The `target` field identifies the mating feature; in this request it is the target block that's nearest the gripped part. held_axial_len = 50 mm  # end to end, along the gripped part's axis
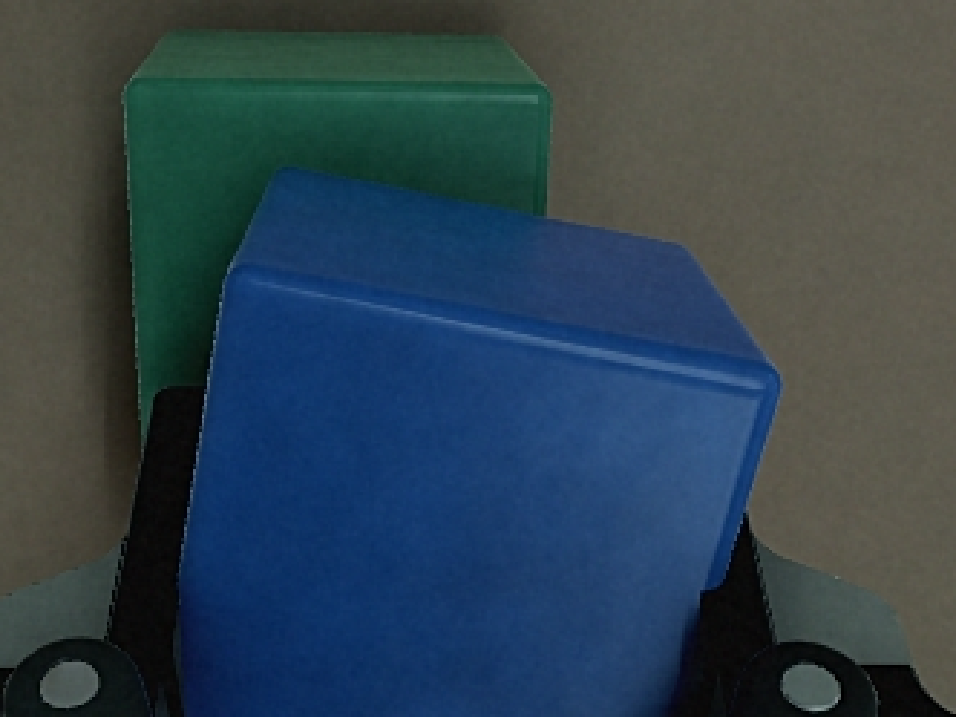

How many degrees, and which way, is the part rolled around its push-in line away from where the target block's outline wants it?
10.2° clockwise.

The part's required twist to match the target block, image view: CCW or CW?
CCW

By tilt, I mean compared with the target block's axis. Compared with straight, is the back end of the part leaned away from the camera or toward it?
Toward the camera

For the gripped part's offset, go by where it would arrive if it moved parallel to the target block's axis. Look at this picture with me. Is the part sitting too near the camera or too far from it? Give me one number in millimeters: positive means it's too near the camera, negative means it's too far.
-14.1 mm

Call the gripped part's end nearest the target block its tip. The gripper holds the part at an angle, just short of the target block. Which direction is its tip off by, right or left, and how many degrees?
Right, 3.2 degrees

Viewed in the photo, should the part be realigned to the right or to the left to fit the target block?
Left

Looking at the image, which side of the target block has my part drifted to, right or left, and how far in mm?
Right, 10.6 mm

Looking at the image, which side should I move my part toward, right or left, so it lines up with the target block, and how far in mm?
Left, 10.6 mm

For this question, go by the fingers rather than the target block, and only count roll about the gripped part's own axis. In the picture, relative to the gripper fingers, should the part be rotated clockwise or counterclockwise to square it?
It should be rotated counterclockwise.
